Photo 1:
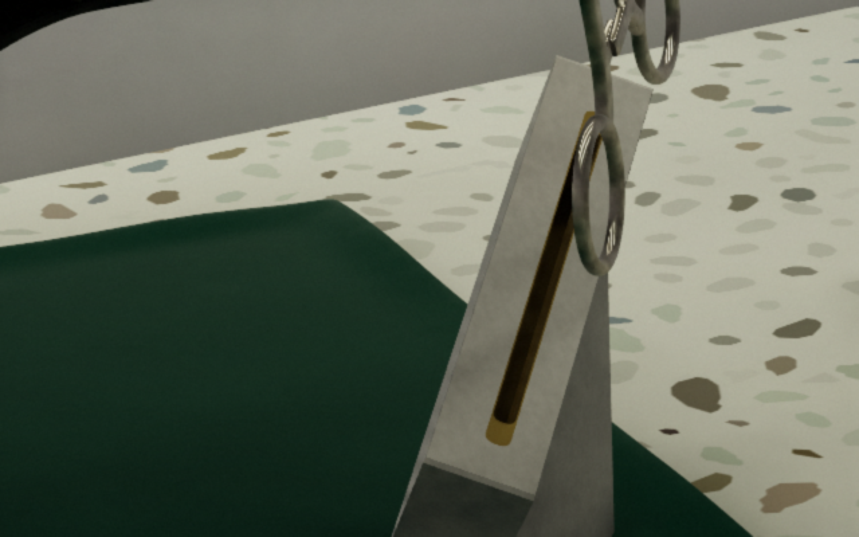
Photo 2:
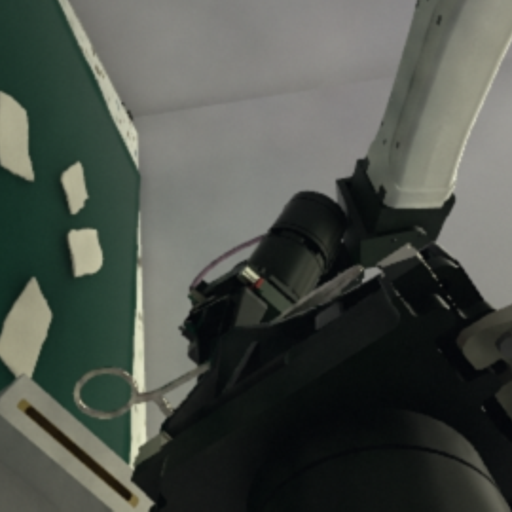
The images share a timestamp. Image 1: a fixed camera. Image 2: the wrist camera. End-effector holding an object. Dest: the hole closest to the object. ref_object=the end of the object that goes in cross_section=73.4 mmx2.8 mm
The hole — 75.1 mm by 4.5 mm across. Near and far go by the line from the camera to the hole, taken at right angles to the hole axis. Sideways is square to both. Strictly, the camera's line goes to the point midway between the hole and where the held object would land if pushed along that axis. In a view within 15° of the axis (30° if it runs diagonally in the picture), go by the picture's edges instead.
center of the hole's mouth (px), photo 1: (549, 269)
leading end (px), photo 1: (641, 158)
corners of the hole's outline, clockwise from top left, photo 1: (582, 126), (602, 134), (514, 426), (491, 418)
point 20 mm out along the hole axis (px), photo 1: (573, 215)
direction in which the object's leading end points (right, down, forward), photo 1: [0.23, 0.69, 0.69]
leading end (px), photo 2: (116, 445)
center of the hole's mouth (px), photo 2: (80, 454)
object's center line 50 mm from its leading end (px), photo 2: (201, 383)
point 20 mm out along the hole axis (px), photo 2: (99, 444)
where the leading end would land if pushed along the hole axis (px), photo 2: (71, 467)
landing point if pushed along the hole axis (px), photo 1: (583, 281)
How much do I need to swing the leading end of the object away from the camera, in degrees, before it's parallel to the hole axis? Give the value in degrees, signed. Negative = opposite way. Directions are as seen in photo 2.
25.8
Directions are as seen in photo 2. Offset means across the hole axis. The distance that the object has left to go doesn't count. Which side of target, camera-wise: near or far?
Near.
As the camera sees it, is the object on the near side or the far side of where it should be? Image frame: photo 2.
the near side
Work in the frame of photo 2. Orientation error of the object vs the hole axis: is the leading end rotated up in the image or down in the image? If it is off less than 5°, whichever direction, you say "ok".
down
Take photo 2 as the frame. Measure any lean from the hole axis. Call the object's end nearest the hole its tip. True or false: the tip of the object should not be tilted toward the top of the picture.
False
